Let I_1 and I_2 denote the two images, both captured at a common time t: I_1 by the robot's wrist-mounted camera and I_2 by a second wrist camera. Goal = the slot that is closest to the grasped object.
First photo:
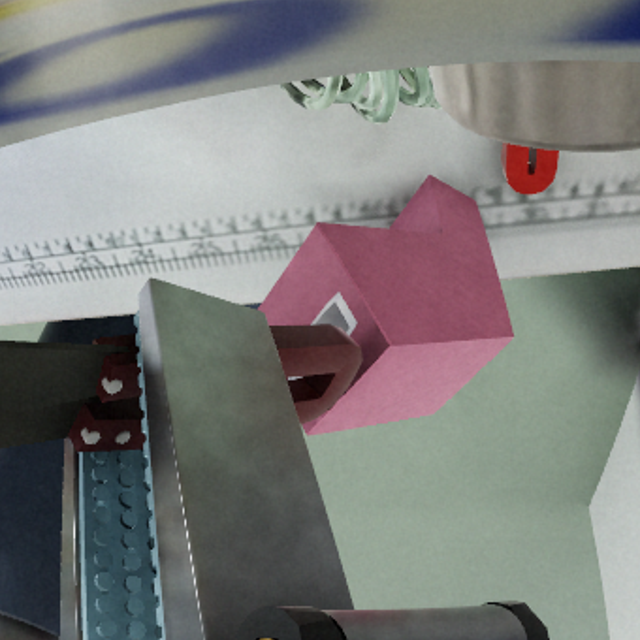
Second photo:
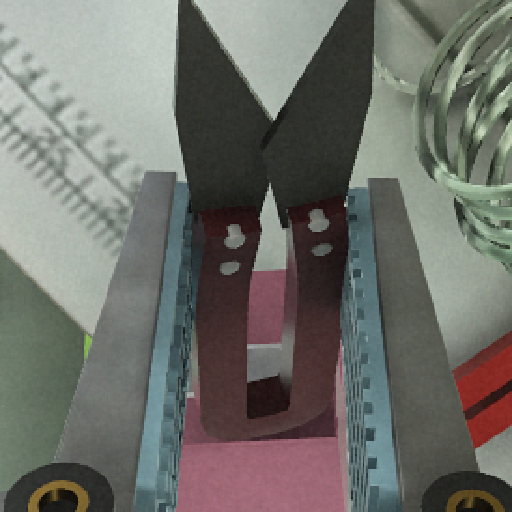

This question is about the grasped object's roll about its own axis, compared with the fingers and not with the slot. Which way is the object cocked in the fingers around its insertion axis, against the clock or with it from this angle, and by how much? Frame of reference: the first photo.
Against the clock, 14°
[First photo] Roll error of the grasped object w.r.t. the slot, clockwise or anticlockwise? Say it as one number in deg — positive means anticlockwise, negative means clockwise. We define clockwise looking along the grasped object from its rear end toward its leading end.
+13
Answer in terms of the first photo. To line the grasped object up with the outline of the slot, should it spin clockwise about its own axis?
Yes
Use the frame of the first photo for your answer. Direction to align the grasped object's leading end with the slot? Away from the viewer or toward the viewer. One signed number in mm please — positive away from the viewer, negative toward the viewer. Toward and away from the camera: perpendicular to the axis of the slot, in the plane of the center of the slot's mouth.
+13
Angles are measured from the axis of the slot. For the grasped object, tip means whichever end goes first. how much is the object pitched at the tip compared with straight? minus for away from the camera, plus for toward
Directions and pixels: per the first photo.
-8°
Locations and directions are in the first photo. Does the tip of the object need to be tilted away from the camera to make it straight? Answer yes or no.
no
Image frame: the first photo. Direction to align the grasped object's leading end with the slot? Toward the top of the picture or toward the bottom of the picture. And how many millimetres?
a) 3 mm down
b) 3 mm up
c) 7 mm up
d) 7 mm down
c
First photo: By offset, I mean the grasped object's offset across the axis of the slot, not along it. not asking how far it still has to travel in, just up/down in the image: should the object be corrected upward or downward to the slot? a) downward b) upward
b
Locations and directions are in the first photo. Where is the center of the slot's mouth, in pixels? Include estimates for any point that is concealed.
(316, 345)
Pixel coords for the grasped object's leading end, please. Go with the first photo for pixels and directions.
(341, 372)
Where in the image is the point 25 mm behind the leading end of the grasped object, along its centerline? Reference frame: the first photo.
(266, 380)
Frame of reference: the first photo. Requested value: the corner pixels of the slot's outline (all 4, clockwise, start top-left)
(334, 299), (351, 329), (299, 388), (285, 360)
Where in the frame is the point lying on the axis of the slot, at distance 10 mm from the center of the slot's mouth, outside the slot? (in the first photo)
(286, 347)
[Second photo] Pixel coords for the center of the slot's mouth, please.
(230, 370)
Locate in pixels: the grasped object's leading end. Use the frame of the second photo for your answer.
(262, 417)
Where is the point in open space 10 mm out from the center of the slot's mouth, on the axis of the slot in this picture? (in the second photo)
(224, 341)
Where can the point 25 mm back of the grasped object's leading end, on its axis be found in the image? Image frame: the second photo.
(264, 351)
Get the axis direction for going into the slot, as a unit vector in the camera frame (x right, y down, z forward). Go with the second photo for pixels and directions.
[0.06, 0.68, 0.73]
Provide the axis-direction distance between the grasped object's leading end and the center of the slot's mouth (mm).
4 mm
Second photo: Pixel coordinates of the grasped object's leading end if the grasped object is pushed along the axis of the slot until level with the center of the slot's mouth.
(264, 428)
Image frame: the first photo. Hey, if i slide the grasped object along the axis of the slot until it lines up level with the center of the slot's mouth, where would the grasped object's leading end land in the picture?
(353, 371)
